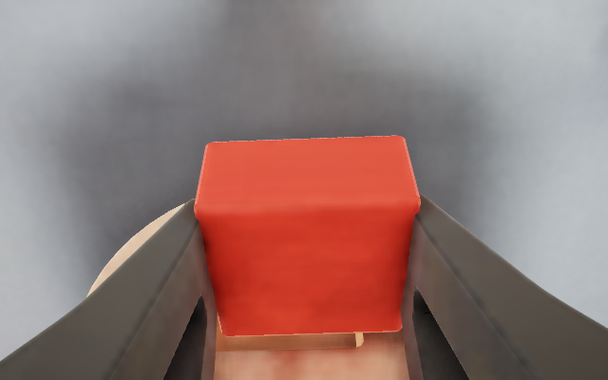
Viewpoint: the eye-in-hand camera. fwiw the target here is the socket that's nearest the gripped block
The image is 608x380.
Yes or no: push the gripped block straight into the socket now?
No. Shift the gripped block 0.007 m left and 0.003 m away from the camera. Then push it straight in.
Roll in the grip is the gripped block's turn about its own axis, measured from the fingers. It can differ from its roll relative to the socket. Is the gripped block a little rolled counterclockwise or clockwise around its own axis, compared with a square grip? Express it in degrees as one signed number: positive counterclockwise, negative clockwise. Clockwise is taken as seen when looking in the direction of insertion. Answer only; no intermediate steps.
-1
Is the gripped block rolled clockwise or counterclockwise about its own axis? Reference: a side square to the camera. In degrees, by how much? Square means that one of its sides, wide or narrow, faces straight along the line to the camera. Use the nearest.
0°
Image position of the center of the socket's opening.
(271, 308)
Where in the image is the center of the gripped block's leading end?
(310, 300)
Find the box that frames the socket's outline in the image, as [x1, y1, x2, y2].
[176, 268, 364, 353]
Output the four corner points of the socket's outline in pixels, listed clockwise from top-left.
(190, 274), (356, 268), (364, 347), (176, 353)
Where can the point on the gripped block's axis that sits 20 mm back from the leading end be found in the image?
(307, 218)
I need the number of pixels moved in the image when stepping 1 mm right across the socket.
5.4
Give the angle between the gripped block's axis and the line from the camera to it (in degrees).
38
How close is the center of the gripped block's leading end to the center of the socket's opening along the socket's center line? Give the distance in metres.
0.005 m
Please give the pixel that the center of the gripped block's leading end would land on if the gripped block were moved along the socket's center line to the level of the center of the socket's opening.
(311, 318)
